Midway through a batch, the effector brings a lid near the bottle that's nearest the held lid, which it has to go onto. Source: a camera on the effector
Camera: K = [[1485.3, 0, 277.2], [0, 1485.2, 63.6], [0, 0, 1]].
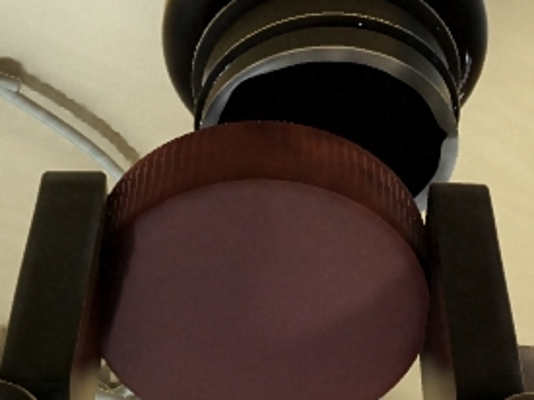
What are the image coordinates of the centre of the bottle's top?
(327, 152)

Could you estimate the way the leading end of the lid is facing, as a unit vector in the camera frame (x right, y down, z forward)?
[0.00, -0.54, 0.84]

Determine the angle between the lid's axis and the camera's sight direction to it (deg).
40

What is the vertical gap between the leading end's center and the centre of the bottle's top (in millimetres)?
19.3

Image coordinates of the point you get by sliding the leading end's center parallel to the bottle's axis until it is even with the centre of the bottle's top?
(262, 150)

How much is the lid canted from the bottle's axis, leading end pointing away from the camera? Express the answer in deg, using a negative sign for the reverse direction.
+6

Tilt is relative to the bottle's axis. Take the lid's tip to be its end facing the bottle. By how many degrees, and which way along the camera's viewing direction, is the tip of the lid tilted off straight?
6° away from the camera

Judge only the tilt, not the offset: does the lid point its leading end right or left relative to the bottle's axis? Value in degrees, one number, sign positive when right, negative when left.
-1
